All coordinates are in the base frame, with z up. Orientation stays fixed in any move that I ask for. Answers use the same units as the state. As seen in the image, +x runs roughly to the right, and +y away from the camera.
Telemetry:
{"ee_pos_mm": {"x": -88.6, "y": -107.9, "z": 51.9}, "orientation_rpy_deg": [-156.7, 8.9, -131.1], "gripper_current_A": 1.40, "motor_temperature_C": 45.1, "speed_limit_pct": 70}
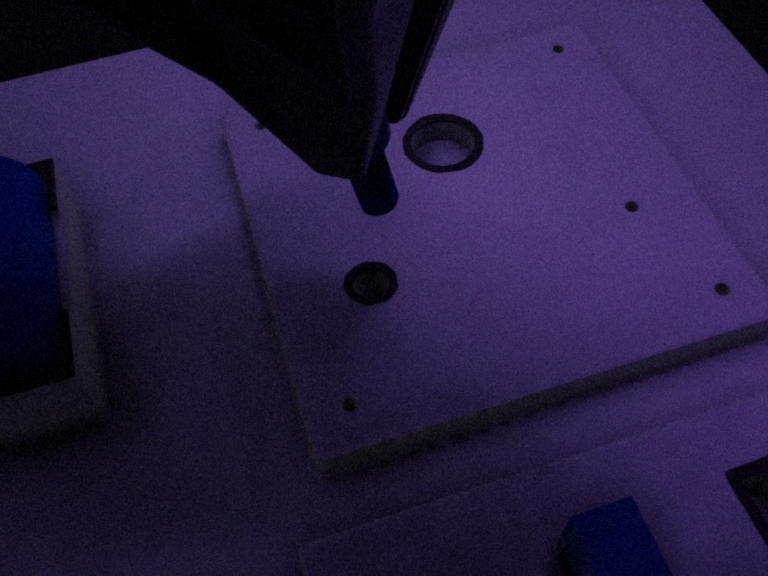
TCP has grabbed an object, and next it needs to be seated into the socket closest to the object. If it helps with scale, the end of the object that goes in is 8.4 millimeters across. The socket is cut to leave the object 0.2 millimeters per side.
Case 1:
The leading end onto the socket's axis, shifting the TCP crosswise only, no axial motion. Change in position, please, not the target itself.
{"x": -3.8, "y": -0.7, "z": 0.0}

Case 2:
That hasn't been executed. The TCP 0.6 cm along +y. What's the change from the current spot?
{"x": 0.0, "y": 6.0, "z": 0.0}

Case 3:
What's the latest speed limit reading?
70%
